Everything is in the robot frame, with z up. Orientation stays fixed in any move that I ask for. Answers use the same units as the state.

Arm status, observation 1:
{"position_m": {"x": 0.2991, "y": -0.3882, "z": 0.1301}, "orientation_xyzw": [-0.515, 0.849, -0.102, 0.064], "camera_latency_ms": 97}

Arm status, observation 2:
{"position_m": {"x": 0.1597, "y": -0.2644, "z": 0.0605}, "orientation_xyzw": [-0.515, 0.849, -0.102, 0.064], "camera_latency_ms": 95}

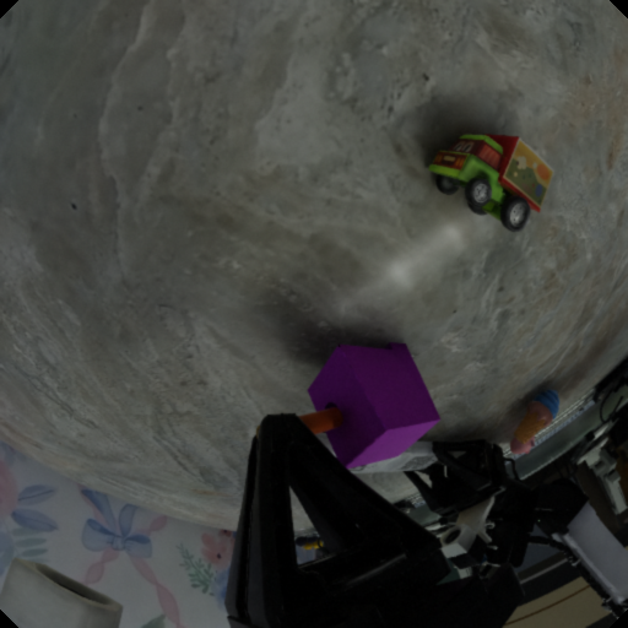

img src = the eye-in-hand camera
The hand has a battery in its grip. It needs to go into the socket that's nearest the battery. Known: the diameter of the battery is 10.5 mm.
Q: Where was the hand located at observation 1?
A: {"x": 0.2991, "y": -0.3882, "z": 0.1301}
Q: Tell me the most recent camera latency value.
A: 95 ms
